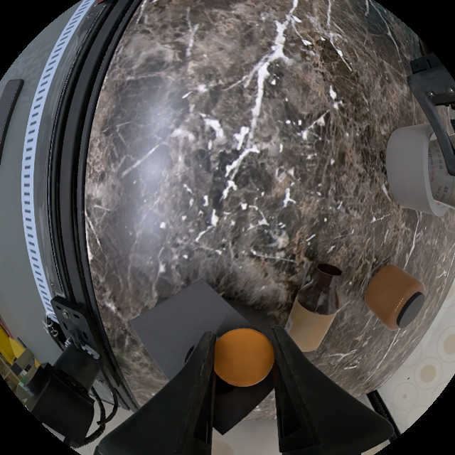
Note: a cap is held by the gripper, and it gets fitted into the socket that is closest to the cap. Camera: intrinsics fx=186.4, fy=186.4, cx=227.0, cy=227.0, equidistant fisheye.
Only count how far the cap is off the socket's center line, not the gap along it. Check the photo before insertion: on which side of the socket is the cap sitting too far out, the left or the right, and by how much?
The right, 15.2 mm
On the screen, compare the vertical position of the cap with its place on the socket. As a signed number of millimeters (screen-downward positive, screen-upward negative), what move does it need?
+2.5 mm
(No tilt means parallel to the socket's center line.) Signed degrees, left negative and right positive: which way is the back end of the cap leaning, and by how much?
-12°
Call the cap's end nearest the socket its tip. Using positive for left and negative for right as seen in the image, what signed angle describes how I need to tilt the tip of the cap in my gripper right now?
12°
